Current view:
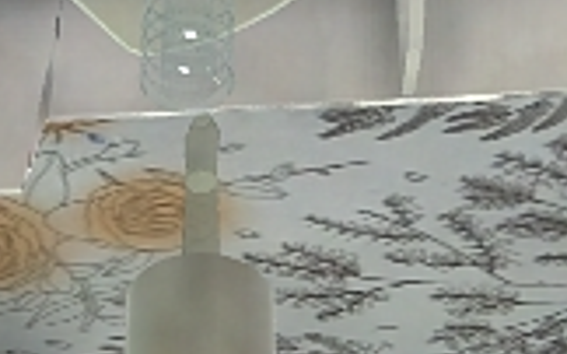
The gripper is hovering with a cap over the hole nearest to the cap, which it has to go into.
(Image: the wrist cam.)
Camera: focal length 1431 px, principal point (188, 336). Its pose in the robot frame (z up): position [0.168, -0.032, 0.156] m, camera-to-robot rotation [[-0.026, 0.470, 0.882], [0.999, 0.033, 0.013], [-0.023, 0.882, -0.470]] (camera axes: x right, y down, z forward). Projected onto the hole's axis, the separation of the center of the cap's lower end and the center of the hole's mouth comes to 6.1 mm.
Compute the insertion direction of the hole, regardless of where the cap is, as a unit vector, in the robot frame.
[0.00, 0.00, -1.00]
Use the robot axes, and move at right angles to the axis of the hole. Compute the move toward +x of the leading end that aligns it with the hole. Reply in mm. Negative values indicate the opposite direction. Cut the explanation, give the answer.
2
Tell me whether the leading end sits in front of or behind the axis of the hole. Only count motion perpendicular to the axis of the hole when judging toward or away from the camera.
in front
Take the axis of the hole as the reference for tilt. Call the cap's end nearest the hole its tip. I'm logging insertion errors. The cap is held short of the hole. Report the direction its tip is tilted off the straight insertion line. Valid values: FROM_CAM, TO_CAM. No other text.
FROM_CAM
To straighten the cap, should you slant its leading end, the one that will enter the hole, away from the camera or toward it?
toward
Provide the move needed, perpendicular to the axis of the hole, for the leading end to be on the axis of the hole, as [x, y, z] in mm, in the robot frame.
[2.1, -1.9, 0.0]
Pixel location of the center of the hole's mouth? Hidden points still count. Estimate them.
(186, 88)
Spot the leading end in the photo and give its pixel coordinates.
(202, 119)
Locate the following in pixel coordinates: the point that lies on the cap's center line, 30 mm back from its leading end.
(200, 321)
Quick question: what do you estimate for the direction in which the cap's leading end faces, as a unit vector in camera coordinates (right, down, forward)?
[0.01, -0.79, 0.61]
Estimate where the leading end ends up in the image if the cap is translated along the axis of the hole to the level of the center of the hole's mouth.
(203, 77)
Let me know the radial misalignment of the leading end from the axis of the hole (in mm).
3 mm
